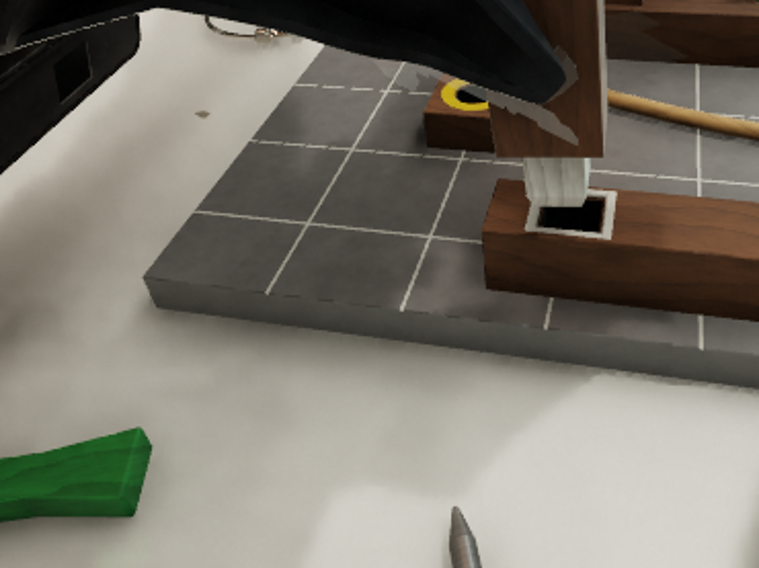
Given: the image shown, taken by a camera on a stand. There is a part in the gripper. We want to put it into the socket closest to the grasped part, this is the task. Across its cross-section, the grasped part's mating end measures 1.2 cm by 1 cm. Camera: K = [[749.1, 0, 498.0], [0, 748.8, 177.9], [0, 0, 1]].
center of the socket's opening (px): (571, 210)
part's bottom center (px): (559, 194)
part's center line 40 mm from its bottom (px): (544, 16)
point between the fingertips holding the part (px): (554, 57)
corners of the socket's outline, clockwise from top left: (544, 191), (605, 196), (600, 231), (536, 225)
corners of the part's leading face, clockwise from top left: (537, 181), (587, 182), (583, 208), (531, 207)
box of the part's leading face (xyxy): [531, 181, 587, 208]
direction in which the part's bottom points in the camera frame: [0.12, 0.79, 0.61]
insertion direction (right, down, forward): [0.04, 0.79, 0.62]
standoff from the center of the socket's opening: 6.9 mm
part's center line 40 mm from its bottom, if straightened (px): (561, 16)
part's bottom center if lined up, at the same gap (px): (572, 185)
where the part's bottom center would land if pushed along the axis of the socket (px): (559, 219)
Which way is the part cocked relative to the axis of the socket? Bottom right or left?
right
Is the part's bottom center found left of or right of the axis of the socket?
left
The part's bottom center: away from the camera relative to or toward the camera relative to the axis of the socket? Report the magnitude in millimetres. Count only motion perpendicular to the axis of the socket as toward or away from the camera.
toward, 3.0 mm
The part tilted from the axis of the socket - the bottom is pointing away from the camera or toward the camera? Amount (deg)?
0°
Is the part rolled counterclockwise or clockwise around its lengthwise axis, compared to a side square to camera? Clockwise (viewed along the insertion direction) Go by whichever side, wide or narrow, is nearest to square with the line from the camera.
clockwise
